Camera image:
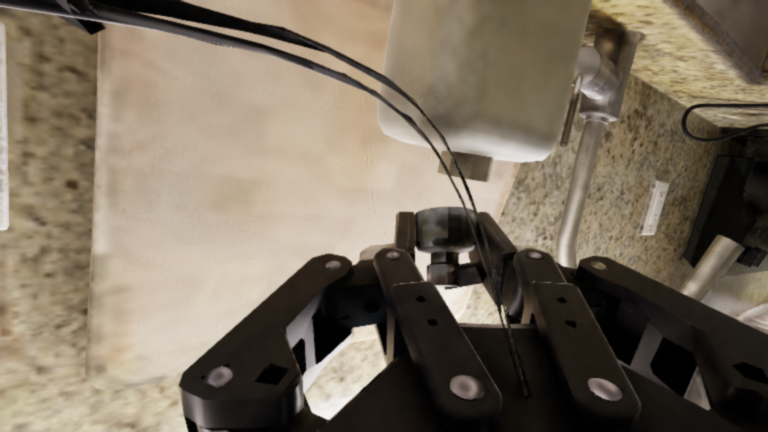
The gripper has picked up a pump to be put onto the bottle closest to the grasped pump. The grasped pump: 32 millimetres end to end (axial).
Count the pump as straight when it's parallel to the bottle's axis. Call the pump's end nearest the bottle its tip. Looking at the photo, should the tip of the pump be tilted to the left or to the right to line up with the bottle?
To the right.
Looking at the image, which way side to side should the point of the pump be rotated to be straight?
Right
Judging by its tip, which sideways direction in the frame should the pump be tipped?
Right
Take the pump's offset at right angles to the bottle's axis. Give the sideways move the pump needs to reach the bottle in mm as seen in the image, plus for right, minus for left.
+3.9 mm
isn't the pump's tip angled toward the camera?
no
